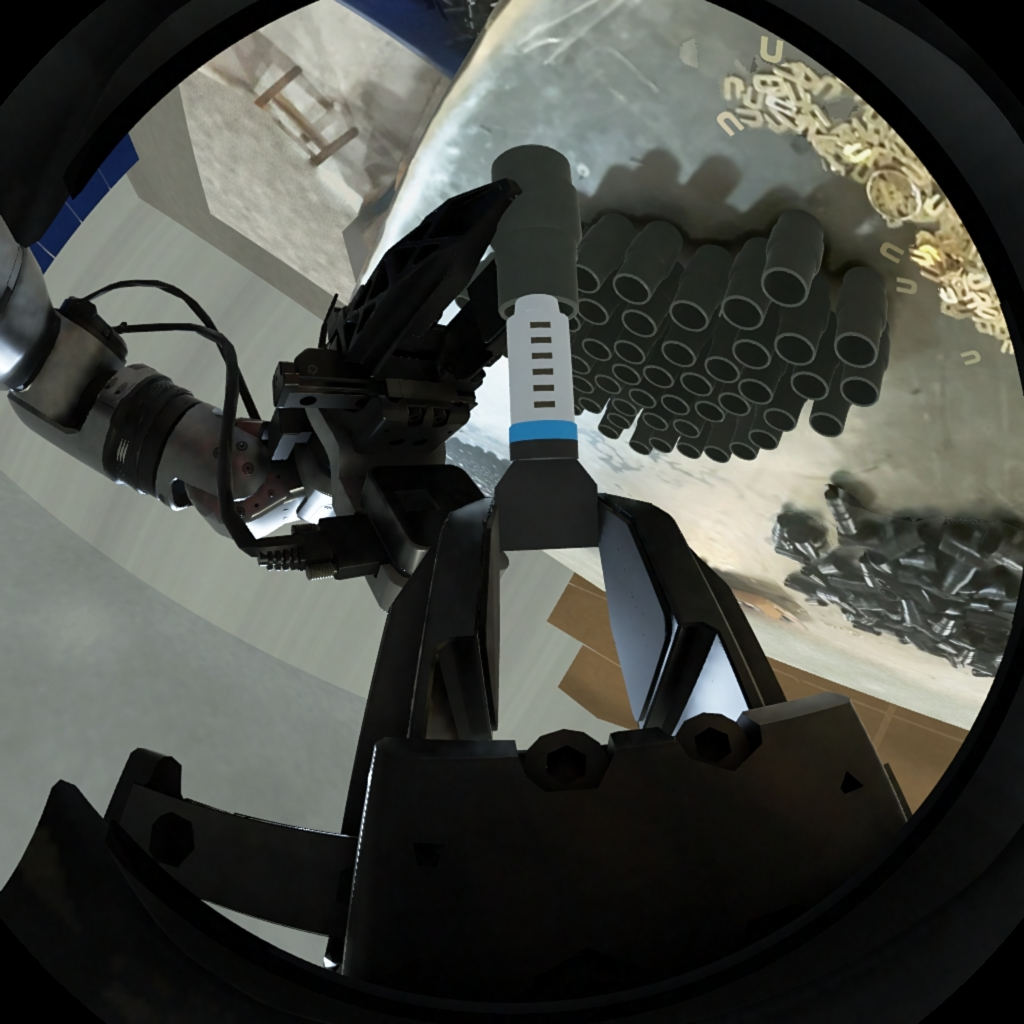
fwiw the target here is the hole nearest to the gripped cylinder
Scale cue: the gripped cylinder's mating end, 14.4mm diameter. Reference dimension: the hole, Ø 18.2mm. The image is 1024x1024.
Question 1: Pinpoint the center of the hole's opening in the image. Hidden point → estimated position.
(539, 313)
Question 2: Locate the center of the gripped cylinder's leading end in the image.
(536, 302)
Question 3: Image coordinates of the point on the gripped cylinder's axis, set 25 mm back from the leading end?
(541, 403)
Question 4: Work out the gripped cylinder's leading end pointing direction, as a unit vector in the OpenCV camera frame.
[-0.04, -1.00, -0.05]
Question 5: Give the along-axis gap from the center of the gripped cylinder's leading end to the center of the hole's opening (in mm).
1
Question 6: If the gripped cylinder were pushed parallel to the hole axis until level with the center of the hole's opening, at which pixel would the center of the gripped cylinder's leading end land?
(536, 297)
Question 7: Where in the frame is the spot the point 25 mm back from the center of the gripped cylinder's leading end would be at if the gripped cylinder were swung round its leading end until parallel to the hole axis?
(541, 403)
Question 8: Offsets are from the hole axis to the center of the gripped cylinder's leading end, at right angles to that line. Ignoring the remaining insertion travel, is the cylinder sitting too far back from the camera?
No.
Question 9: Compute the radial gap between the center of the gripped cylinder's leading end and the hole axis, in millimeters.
11
